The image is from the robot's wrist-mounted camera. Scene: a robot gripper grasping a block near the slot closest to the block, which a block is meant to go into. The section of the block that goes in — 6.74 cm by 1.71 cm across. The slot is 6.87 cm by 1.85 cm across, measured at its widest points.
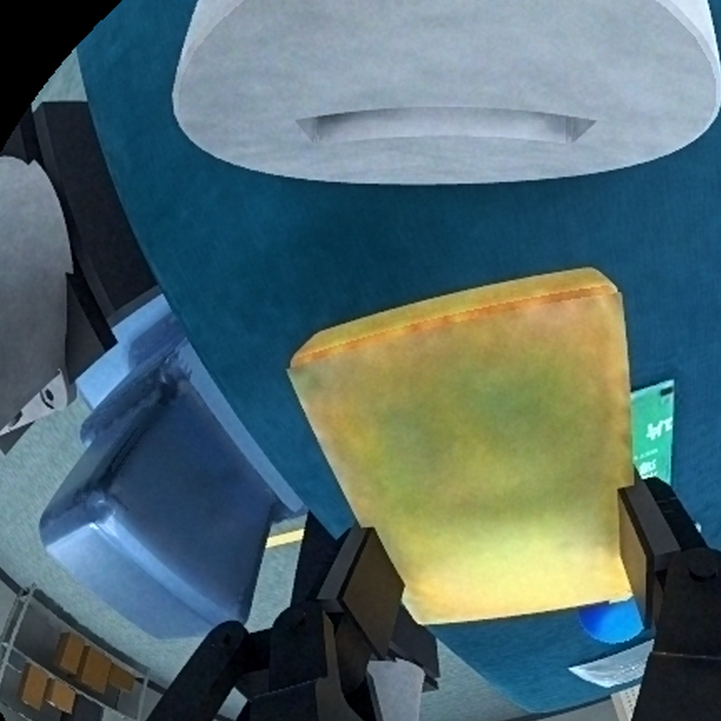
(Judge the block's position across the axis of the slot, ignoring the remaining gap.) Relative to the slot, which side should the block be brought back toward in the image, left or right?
Right
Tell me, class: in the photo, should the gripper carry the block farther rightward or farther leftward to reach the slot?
It should carry it farther rightward.
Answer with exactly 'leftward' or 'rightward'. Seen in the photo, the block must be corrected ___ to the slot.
rightward
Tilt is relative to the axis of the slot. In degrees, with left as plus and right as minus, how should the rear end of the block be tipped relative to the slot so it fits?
+14°
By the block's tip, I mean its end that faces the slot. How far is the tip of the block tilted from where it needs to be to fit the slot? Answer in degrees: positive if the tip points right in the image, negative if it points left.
-14°
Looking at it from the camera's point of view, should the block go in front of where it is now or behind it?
behind
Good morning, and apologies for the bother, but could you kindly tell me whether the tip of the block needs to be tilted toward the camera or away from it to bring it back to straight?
Away
